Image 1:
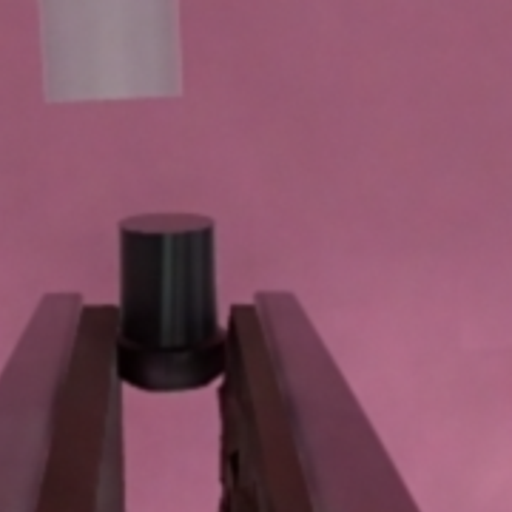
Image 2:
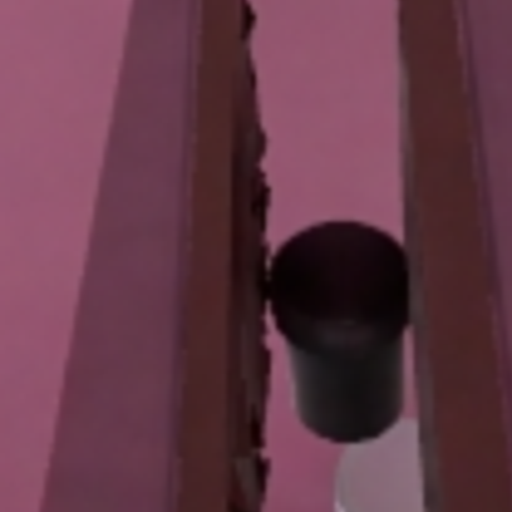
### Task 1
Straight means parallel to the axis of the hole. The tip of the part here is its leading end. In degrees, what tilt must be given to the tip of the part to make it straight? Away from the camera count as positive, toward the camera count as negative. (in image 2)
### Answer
+4°
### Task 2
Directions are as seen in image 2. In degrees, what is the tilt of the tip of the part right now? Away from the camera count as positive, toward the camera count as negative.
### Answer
-4°
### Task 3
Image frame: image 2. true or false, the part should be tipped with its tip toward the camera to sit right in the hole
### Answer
false
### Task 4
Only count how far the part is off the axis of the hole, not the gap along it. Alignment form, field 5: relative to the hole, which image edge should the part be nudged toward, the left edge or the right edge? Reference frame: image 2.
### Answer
Right edge
